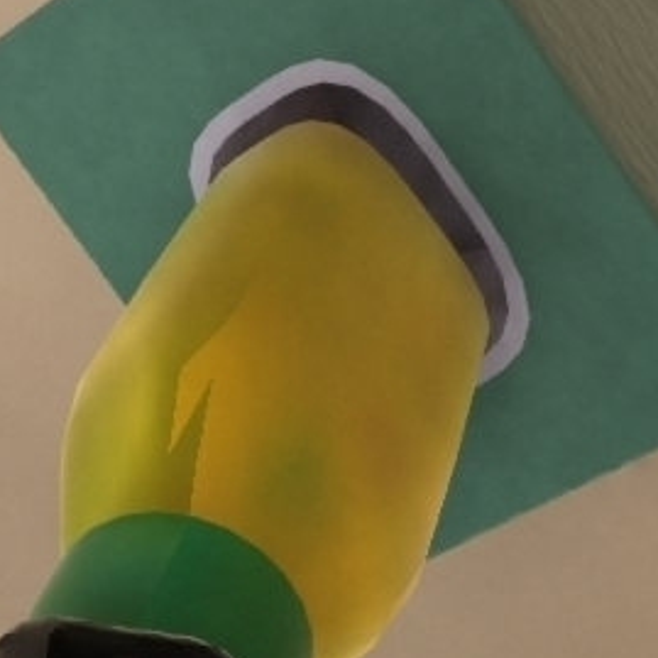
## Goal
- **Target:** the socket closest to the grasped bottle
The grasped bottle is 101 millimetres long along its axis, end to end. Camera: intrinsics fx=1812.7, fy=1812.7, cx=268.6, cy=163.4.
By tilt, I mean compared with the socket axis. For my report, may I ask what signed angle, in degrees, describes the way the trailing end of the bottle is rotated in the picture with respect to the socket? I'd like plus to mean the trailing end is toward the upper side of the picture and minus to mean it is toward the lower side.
-2°
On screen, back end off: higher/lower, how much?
Lower, 2°
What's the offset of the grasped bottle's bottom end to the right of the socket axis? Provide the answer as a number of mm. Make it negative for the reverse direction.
1
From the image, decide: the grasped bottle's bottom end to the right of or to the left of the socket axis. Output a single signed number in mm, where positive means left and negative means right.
-1
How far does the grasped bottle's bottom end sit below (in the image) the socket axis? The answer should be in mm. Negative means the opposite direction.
0
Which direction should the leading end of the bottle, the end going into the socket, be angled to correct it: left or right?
right
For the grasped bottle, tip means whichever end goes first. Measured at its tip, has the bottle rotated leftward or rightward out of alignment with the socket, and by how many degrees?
Leftward, 4°
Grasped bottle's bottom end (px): (350, 260)
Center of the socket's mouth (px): (356, 245)
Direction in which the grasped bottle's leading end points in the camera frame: [0.24, -0.39, 0.89]
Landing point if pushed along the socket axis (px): (362, 242)
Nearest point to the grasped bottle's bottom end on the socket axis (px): (344, 263)
